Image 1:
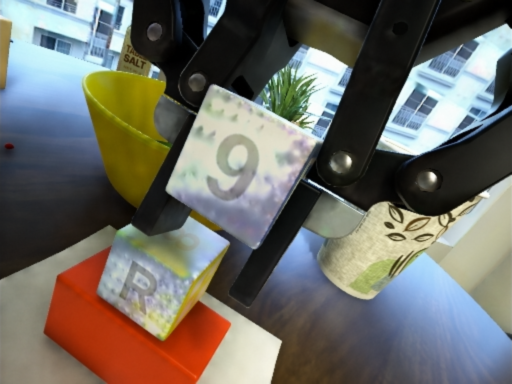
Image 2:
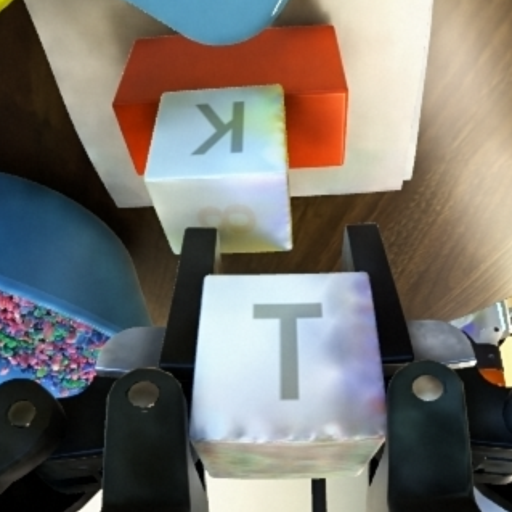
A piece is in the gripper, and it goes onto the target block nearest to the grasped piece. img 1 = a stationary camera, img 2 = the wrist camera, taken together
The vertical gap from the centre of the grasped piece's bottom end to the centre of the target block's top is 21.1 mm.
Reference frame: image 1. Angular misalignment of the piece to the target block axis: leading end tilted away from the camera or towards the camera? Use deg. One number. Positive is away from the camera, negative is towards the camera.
-6
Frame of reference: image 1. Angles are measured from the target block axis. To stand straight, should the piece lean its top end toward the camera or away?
toward
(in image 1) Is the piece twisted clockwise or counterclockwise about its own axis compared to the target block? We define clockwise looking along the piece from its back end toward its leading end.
Clockwise
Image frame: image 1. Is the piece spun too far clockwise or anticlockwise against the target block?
clockwise
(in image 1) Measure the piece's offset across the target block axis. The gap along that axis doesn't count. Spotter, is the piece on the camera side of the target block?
Yes
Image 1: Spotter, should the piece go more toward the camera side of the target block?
No
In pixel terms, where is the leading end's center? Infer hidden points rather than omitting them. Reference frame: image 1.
(229, 209)
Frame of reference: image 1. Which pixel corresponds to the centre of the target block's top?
(179, 236)
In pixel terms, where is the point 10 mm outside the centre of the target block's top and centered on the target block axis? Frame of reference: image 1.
(189, 213)
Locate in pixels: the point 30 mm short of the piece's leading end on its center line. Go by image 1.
(276, 119)
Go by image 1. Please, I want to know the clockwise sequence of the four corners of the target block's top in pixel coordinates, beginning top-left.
(115, 229), (169, 202), (232, 241), (193, 282)
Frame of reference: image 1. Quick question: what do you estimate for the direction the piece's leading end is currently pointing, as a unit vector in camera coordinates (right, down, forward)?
[-0.45, 0.85, 0.27]
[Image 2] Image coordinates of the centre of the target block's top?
(223, 220)
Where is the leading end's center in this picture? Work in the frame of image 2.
(285, 314)
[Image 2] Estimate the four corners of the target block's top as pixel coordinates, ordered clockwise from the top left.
(141, 180), (288, 172), (293, 252), (173, 256)
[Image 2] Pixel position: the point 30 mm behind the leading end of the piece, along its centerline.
(286, 460)
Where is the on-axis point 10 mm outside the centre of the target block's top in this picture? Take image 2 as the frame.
(221, 259)
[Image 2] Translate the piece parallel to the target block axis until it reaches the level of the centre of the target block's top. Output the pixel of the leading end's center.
(282, 228)
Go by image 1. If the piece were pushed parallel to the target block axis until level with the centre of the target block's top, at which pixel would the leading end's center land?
(204, 261)
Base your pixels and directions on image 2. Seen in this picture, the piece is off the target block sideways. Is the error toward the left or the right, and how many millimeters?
Toward the right, 13.1 mm
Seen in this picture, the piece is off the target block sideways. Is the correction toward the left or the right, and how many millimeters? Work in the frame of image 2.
Toward the left, 13.1 mm
